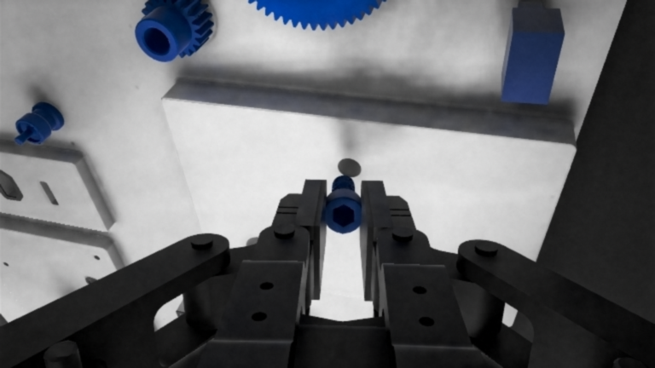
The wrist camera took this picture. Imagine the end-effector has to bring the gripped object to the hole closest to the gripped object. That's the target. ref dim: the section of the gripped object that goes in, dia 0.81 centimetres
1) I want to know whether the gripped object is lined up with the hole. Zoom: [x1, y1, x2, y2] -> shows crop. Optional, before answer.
[280, 130, 410, 260]
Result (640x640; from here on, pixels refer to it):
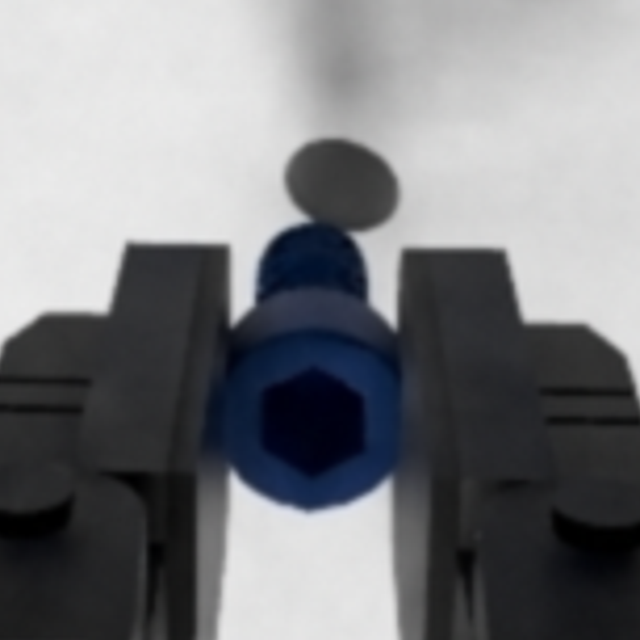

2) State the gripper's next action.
Tilt the gripped object's tail end 7° to the left and 25° further from the camera, pivoting on its leading end. Then slide it straight in.
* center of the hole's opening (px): (341, 186)
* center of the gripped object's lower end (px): (311, 271)
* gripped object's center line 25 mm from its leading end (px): (312, 403)
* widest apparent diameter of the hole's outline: 116 px
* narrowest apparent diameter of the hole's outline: 87 px
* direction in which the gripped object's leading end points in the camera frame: [0.03, -0.34, 0.94]
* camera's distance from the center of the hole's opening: 18.9 cm
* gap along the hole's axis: 0.97 cm
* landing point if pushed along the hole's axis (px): (341, 190)
